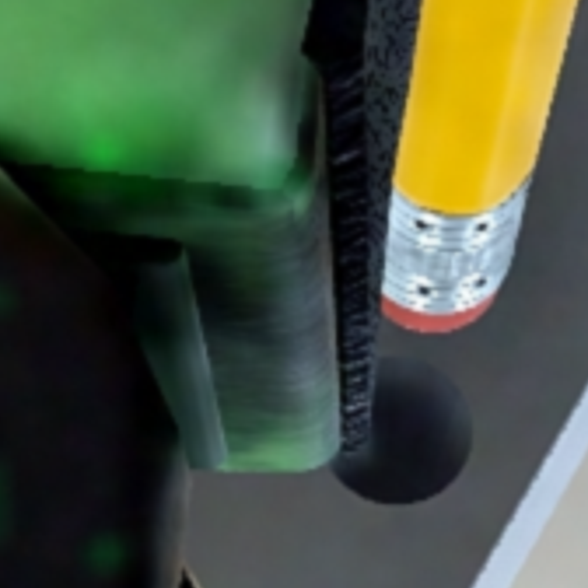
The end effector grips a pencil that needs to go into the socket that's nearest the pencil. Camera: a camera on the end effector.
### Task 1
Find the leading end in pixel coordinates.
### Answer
(430, 274)
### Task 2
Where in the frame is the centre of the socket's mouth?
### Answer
(395, 429)
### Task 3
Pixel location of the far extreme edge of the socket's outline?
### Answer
(413, 357)
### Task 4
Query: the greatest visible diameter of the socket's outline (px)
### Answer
156 px
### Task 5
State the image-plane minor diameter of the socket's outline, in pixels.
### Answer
148 px
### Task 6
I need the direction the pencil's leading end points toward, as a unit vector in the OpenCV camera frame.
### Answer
[-0.06, 0.41, 0.91]
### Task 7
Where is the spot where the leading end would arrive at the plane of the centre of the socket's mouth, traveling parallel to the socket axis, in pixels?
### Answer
(401, 394)
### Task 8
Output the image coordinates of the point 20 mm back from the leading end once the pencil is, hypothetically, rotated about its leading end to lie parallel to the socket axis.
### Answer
(471, 109)
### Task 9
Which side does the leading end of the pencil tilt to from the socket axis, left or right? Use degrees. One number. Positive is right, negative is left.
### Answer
1
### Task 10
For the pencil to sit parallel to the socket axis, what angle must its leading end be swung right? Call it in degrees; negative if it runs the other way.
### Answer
-1
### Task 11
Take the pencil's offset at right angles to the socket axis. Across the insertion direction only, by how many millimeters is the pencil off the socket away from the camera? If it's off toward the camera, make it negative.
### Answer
+2.0 mm
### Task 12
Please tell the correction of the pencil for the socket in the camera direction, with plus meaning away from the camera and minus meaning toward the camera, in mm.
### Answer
-2.0 mm
